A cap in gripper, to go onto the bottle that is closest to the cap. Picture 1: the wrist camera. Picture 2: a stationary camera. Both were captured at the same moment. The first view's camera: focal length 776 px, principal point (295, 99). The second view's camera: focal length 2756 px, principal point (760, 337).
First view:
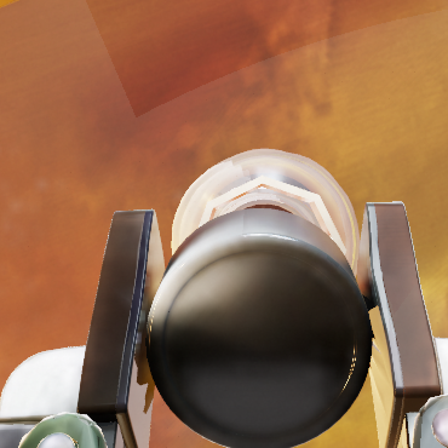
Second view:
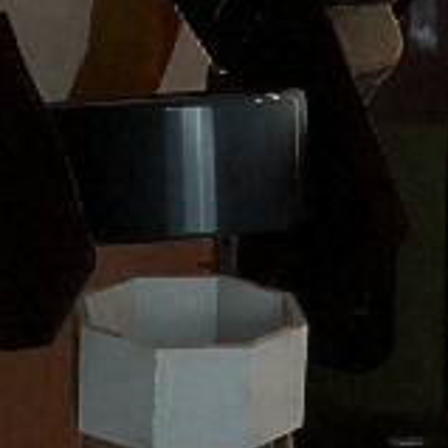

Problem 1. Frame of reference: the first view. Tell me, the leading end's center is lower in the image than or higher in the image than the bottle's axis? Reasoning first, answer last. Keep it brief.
Leading end at (258, 303), bottle at (266, 255)
Gap along the axis ≈ 7.6 mm
Pushed straight on, it lands at (258, 299)
Its miss has a component of 44.1 px toward the bottom of the picture
Scale that way ≈ 5.49 px/mm
Offset = 44.1 / 5.49 = 8.0 mm
Answer: Lower

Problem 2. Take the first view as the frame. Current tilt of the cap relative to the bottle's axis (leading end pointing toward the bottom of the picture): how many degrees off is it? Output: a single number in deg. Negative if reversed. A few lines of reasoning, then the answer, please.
Leading end at (258, 303)
10 mm back along its center line: (259, 326)
If it were straight, that would be at (259, 310)
The difference has a component of 16.4 px toward the bottom of the picture
At about 6.32 px/mm, that's 16.4 / 6.32 = 2.6 mm
Its back end leans asin(2.6 / 10) = 15° that way, so its leading end points toward the top of the picture
Answer: -15

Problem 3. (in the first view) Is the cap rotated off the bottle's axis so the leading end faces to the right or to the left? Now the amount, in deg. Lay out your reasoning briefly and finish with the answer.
Leading end at (258, 303)
10 mm back along its center line: (259, 326)
If it were straight, that would be at (259, 310)
The difference has a component of 0.5 px to the right
At about 6.13 px/mm, that's 0.5 / 6.13 = 0.1 mm
Its back end leans asin(0.1 / 10) = 1° that way, so its leading end points to the left
Answer: 1 degree left
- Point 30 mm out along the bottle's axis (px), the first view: (268, 264)
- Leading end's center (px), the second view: (174, 231)
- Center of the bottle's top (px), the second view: (191, 309)
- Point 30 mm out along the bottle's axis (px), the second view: (200, 76)
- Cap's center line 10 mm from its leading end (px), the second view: (168, 153)
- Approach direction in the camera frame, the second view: [-0.11, 0.94, 0.32]
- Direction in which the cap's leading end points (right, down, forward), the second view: [0.06, 0.99, 0.12]
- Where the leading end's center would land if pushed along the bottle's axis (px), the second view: (172, 288)

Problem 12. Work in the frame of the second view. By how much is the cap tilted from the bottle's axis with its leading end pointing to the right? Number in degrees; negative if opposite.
7
